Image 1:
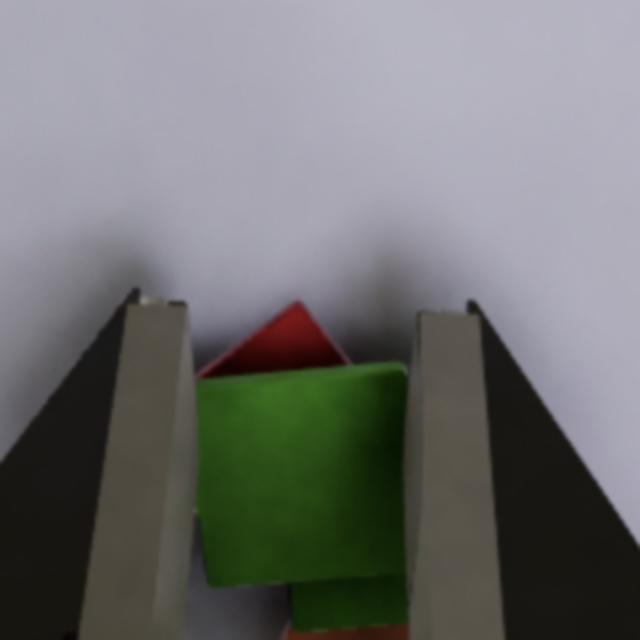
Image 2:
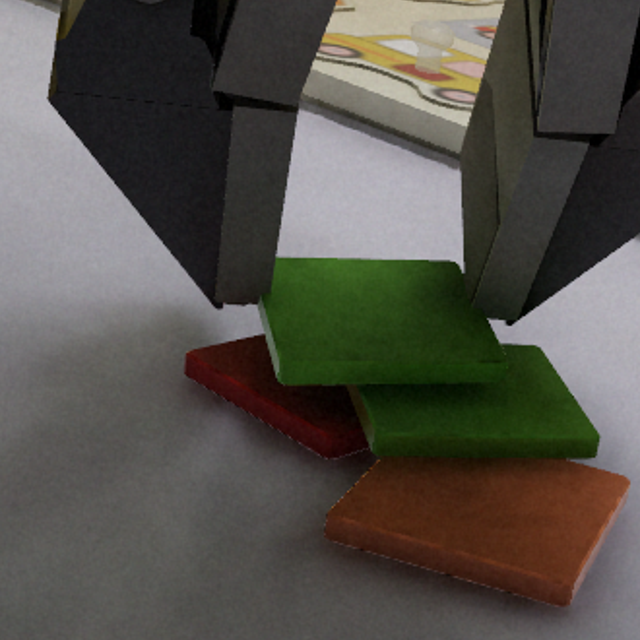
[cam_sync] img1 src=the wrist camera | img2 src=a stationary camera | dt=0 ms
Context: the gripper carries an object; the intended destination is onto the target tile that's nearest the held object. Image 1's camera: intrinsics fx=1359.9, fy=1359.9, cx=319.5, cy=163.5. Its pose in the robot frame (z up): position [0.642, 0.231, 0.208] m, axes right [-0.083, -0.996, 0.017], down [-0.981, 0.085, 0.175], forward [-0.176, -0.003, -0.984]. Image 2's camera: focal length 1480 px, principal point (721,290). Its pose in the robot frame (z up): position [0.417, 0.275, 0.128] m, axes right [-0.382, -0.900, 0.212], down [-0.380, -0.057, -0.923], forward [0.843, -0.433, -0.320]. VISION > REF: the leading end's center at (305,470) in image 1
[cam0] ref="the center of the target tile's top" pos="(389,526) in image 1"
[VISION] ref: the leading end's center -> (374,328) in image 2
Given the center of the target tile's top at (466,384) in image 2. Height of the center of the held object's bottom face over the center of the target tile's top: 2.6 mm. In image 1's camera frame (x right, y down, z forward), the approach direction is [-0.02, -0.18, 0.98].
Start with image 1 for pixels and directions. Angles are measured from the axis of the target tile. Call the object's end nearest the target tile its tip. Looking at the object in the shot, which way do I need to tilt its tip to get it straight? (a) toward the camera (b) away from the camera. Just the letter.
b
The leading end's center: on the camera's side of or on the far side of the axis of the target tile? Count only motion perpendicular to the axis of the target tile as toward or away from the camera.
camera's side
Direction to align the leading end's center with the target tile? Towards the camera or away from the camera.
away
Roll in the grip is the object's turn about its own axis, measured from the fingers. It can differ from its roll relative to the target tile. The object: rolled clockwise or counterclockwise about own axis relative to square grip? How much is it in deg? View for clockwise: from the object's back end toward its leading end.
counterclockwise, 7.2°
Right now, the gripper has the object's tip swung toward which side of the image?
Right
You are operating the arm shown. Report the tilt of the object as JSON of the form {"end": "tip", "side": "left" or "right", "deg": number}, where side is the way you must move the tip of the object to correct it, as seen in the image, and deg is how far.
{"end": "tip", "side": "left", "deg": 2.2}
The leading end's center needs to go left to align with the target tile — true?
no
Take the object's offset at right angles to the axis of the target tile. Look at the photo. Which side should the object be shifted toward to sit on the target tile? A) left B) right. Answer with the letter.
B
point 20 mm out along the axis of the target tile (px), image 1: (402,610)
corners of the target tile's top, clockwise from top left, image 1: (272,433), (491,414), (504,617), (291,635)
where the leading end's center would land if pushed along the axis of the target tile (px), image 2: (371,349)
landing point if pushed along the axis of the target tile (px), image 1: (304,461)
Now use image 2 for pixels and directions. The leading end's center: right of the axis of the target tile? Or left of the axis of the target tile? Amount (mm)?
left, 11.5 mm
